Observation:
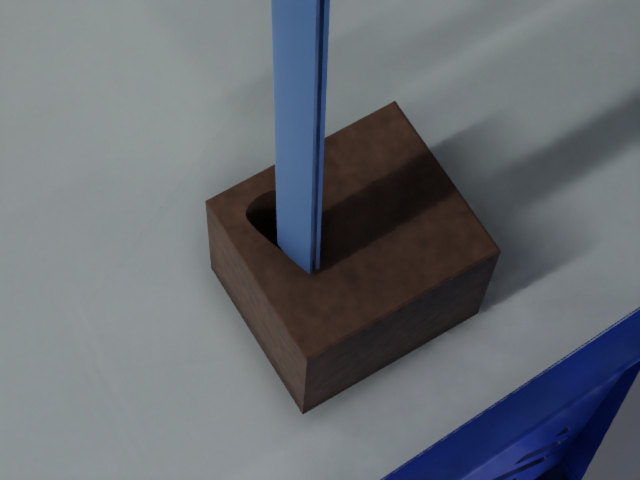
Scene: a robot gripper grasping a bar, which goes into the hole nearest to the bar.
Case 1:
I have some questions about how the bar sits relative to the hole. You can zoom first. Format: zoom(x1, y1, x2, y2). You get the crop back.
zoom(180, 110, 420, 350)
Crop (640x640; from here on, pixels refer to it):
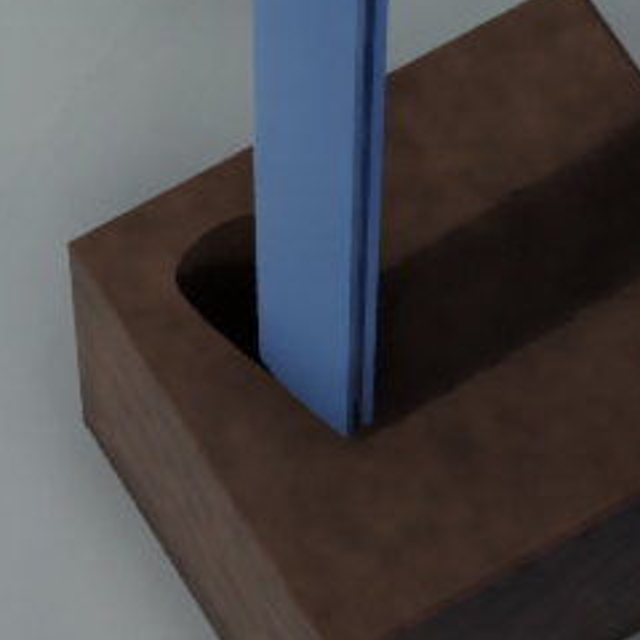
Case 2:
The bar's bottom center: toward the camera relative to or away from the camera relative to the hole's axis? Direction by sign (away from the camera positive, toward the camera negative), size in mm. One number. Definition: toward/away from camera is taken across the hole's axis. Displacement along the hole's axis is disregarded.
-7.7
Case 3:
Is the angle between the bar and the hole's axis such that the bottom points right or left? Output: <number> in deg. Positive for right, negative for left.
1
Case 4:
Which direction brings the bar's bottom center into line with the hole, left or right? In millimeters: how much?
left, 4.8 mm
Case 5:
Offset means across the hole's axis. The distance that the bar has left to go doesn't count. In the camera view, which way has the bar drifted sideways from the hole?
To the right
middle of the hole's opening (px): [270, 303]
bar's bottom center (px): [321, 373]
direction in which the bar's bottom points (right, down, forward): [-0.02, 0.41, 0.91]
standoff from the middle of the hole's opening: 2.6 mm
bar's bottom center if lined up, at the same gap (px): [270, 291]
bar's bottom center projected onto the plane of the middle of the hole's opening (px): [320, 384]
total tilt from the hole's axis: 1°
